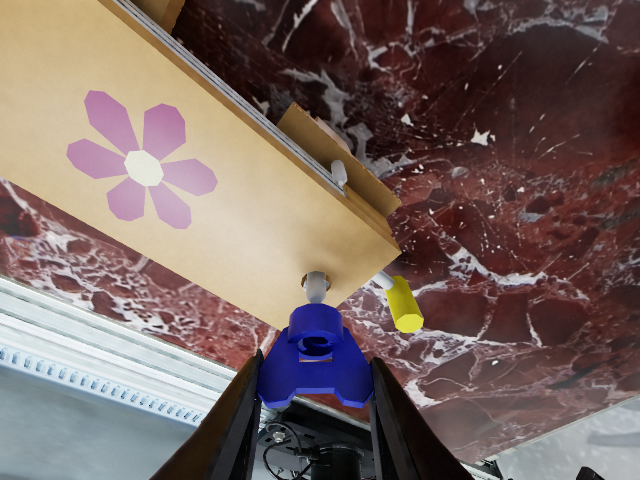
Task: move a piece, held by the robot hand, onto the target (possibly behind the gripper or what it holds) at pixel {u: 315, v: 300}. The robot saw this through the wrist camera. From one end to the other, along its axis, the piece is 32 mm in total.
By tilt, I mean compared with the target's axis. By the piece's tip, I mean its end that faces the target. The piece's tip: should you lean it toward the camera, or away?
away
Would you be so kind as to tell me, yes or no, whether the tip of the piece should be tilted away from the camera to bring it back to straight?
Yes
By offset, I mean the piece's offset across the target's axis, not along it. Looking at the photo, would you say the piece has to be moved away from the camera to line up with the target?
No
